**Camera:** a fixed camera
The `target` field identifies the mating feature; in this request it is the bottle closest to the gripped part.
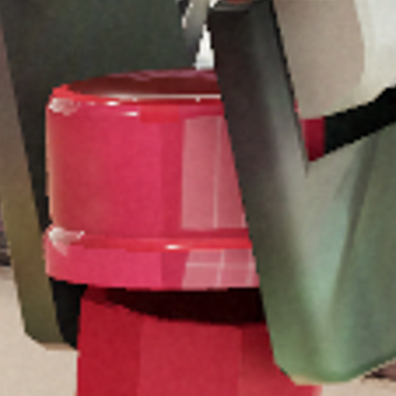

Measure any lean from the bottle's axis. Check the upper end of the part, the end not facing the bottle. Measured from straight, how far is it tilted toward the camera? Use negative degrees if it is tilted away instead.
-5°
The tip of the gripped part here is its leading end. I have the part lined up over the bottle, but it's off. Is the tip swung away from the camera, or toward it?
Toward the camera.
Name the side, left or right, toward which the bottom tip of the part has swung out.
right
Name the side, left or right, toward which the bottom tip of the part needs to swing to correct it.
left
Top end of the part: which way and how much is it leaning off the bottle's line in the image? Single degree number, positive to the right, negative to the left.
-5°
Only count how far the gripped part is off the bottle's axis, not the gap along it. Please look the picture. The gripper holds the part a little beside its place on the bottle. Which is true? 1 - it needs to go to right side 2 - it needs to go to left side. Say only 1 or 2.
1
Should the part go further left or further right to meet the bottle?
right
